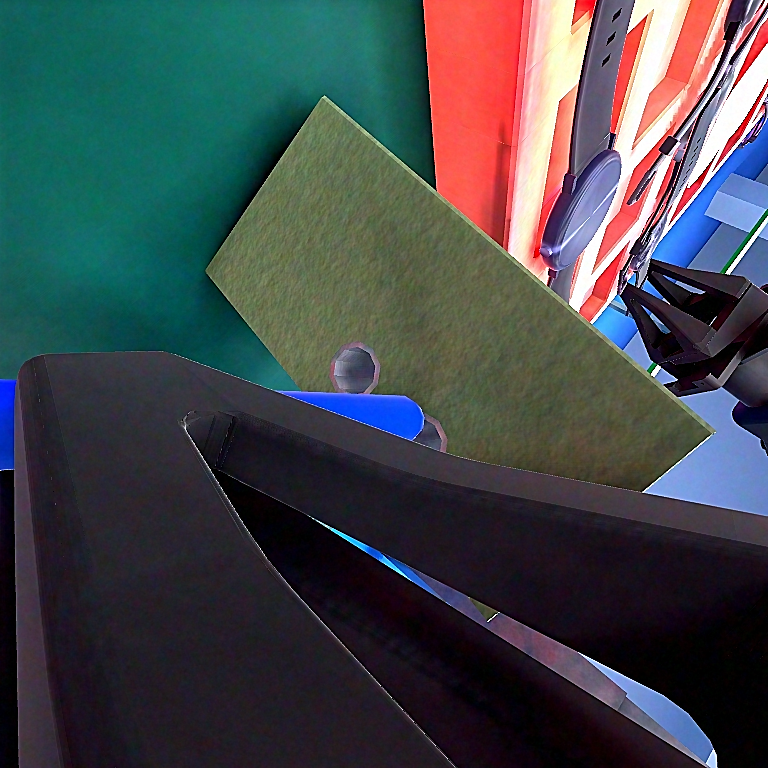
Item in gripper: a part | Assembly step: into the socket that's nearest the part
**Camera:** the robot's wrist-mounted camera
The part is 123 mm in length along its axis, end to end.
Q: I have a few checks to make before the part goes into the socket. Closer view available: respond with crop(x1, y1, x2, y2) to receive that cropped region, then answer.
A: crop(360, 350, 520, 510)
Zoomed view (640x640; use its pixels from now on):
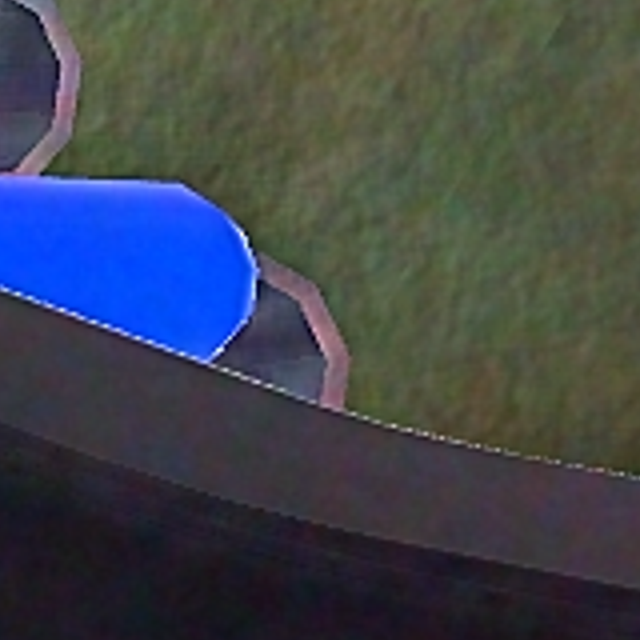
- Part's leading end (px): (205,279)
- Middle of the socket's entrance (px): (229,373)
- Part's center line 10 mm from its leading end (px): (36,282)
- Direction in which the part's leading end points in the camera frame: [0.67, 0.04, 0.74]
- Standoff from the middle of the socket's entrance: 9 mm
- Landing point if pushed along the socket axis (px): (287,274)
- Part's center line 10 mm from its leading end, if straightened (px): (92,287)
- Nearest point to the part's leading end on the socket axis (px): (142,387)
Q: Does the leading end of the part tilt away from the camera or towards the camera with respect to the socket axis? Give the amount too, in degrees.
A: 15° towards
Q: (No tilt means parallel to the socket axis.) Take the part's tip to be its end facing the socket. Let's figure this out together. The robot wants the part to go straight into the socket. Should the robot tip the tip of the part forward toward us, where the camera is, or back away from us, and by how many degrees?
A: Back away from us, 15 degrees.
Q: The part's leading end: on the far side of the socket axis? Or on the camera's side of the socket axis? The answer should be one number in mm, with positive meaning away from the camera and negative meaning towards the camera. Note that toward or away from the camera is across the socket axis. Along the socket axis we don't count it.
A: -3
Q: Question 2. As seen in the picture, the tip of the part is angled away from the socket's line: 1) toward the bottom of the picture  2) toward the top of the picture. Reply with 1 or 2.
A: 1
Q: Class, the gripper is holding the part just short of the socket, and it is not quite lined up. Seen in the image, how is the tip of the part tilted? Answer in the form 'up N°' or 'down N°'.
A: down 3°
